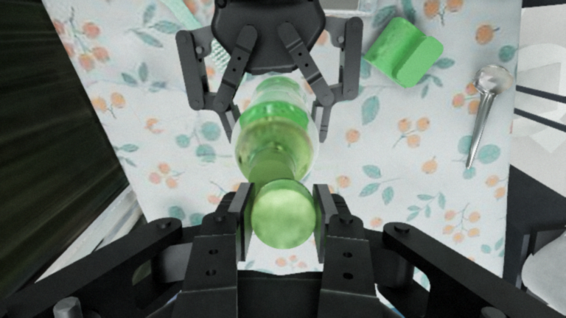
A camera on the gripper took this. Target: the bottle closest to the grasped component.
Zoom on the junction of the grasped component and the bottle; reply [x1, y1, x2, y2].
[220, 120, 350, 250]
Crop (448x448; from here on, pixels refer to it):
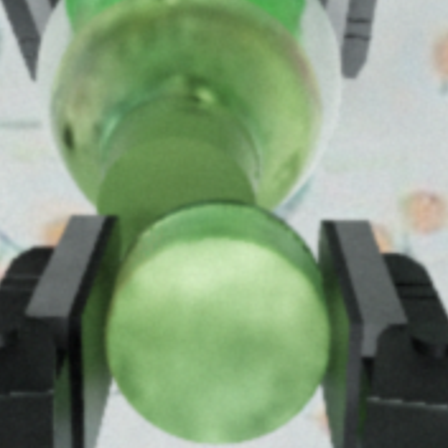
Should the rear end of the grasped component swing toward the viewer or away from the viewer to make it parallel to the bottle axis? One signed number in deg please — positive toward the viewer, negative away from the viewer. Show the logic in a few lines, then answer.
If it were straight, the grasped component would be seen about 31° from end-on
It's seen about 21° from end-on
Its rear end leans 31 - 21 = 10° toward the viewer, so its leading end points away from the viewer
So: -10
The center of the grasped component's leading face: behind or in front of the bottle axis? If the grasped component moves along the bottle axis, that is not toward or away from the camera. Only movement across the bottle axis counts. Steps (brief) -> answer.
Leading end at [219, 298], bottle at [176, 210]
Gap along the axis ≈ 16.2 mm
Pushed straight on, it lands at [220, 244]
Its miss has a component of 30.7 px away from the viewer
Scale that way ≈ 5.57 px/mm
Offset = 30.7 / 5.57 = 5.5 mm
So: behind
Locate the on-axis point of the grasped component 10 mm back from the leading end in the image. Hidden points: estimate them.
[218, 324]
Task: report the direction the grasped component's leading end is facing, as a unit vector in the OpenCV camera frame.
[0.01, -0.21, 0.98]
